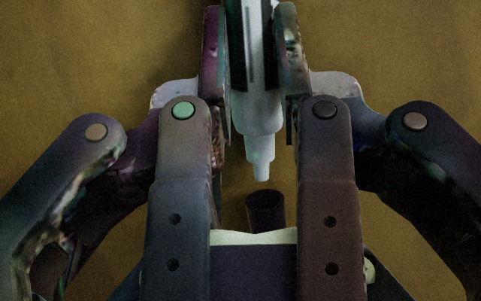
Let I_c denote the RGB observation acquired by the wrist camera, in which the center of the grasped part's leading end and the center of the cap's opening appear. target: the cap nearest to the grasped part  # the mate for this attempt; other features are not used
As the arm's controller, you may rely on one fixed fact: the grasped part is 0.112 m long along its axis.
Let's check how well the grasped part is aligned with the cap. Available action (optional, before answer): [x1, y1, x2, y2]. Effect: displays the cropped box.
[190, 100, 340, 250]
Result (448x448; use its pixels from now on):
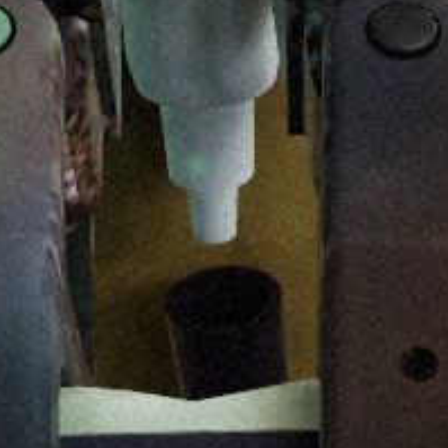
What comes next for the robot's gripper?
Tilt the grasped part's tail end 4° to the left, pivoting on its leading end. Then push it straight in.
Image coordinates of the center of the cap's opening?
[222, 298]
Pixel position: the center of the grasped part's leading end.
[215, 232]
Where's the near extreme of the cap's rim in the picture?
[226, 326]
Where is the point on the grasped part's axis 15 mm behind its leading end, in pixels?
[208, 119]
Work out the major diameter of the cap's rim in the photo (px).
97
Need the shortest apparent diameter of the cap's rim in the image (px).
54
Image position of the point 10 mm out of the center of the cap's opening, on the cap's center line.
[212, 228]
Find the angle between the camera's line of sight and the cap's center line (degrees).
56
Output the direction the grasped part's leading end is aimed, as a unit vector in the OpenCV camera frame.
[0.07, 0.88, 0.48]
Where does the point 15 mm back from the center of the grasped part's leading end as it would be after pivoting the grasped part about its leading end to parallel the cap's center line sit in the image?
[199, 120]
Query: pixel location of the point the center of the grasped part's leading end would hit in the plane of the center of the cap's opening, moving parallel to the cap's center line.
[224, 298]
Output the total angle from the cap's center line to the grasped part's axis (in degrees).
4
